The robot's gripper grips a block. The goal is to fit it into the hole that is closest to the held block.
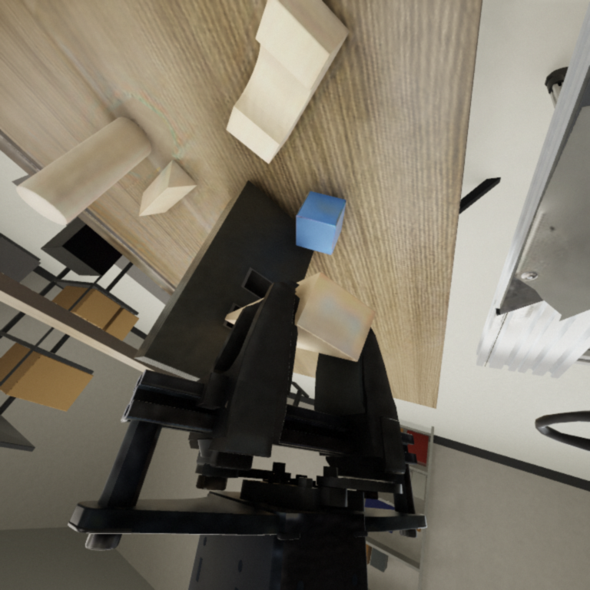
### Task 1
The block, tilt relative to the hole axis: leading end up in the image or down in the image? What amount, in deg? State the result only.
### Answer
up, 3 deg

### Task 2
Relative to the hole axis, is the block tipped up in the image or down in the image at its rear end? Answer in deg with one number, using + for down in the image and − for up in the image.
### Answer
+3

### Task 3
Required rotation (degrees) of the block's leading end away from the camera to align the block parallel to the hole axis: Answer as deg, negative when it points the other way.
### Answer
-8

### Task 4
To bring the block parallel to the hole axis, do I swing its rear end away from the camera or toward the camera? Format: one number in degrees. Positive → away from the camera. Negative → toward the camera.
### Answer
+8

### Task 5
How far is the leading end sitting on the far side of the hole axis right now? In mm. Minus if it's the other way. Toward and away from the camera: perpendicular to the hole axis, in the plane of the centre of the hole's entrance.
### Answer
-8

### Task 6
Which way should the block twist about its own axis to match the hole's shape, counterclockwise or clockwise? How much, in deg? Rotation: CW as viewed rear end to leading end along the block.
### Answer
0 deg

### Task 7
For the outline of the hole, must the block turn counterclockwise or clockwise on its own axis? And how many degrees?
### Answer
0 deg
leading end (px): [245, 327]
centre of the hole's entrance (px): [252, 327]
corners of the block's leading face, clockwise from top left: [227, 314], [265, 334], [262, 339], [224, 319]
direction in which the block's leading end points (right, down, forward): [-0.52, 0.13, 0.85]
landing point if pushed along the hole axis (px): [241, 328]
